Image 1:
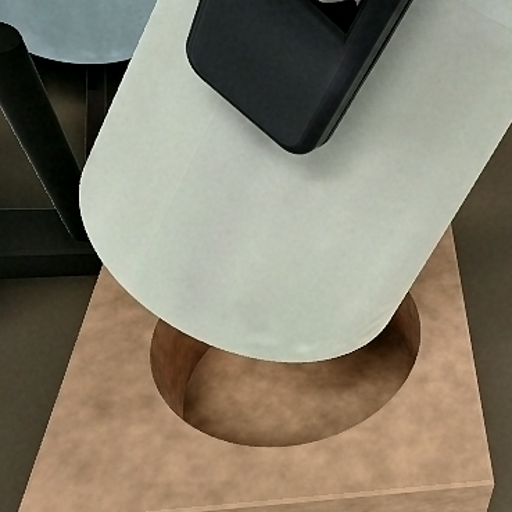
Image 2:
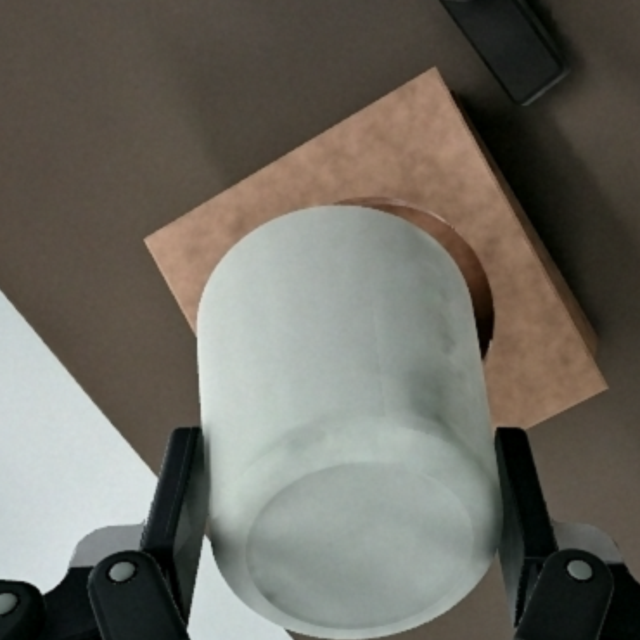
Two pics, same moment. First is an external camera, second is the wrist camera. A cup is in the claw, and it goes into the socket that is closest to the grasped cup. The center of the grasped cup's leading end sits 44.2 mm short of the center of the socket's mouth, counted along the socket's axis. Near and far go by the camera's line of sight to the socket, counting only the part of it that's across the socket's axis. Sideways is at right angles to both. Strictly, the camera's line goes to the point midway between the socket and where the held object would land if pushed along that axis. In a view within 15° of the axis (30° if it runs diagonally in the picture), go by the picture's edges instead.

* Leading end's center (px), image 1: [262, 230]
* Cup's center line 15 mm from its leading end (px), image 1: [285, 188]
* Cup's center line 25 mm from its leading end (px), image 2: [342, 384]
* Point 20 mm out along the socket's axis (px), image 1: [280, 286]
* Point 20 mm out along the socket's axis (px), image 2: [362, 323]
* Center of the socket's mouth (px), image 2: [371, 319]
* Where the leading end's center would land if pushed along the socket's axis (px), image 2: [361, 324]
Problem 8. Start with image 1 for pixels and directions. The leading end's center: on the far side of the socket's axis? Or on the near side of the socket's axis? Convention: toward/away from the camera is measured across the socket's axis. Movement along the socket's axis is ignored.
Near side
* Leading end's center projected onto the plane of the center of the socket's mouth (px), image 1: [289, 340]
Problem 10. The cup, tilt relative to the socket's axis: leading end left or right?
Left
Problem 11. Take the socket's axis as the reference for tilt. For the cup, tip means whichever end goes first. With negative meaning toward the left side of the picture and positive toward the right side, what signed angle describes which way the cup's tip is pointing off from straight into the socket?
-28°
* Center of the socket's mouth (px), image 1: [291, 330]
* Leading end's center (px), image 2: [336, 333]
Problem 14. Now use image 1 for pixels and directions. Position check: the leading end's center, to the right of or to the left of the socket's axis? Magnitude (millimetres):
1 mm left
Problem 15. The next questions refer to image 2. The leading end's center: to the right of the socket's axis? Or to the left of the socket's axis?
Left
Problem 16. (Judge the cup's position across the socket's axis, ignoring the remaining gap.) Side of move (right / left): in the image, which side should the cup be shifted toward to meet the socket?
Right
